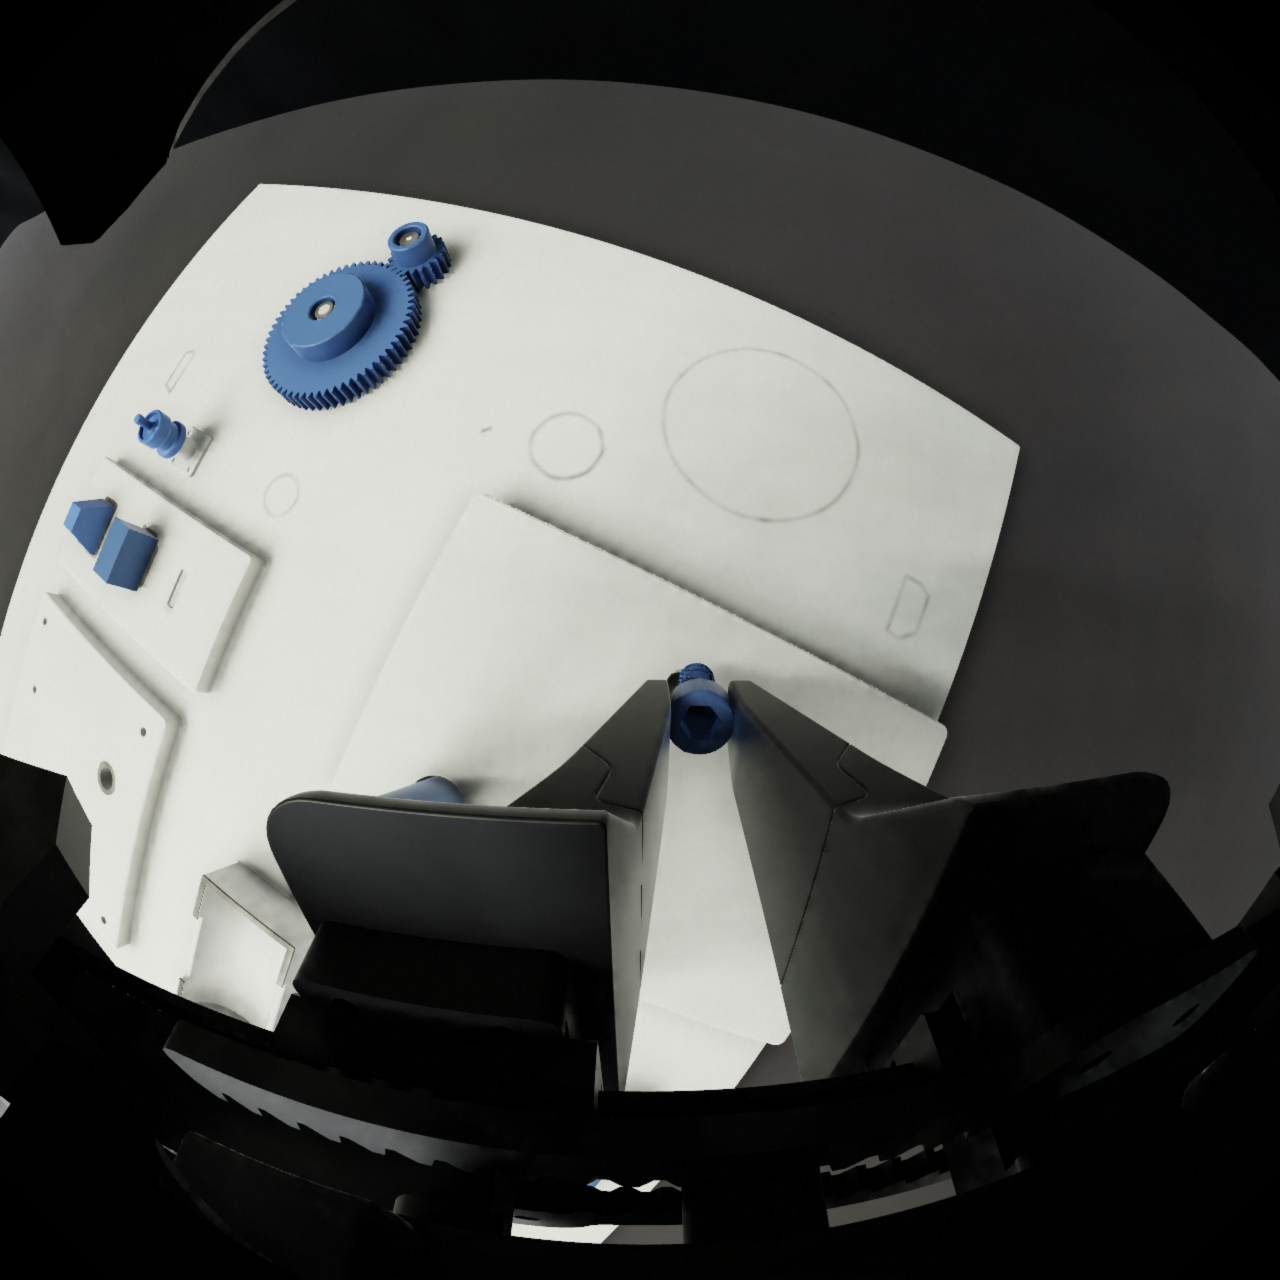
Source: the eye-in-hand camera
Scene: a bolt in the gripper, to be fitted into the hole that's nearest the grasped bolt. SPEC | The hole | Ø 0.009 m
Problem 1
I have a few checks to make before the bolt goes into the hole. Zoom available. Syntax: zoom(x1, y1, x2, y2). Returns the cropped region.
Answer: zoom(620, 630, 740, 750)
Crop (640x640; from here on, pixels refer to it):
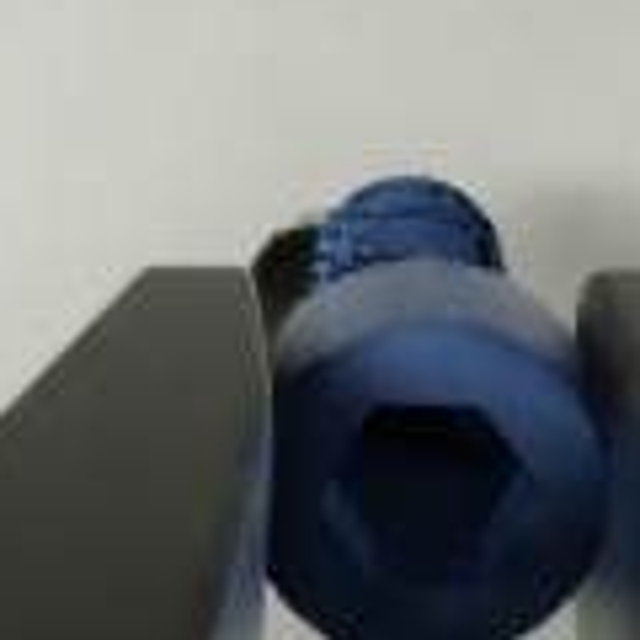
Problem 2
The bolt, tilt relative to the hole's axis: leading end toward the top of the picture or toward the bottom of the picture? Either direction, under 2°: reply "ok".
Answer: up
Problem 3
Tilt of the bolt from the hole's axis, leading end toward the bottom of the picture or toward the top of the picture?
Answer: up
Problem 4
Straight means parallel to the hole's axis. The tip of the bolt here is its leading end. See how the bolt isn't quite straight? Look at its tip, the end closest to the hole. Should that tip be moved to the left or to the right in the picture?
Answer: Left
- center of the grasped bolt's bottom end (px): [406, 263]
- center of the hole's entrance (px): [341, 302]
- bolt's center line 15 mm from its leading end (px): [417, 375]
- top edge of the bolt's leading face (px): [406, 170]
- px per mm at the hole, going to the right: 20.8
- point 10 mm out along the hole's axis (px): [361, 295]
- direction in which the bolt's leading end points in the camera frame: [0.07, -0.22, 0.97]
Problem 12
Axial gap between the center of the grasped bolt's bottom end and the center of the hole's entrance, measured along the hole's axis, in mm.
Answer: Unclear when looking along the axis: about 10 to 26 mm. A look from the side would help.
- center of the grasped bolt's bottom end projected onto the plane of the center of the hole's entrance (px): [372, 277]
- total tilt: 19.6°
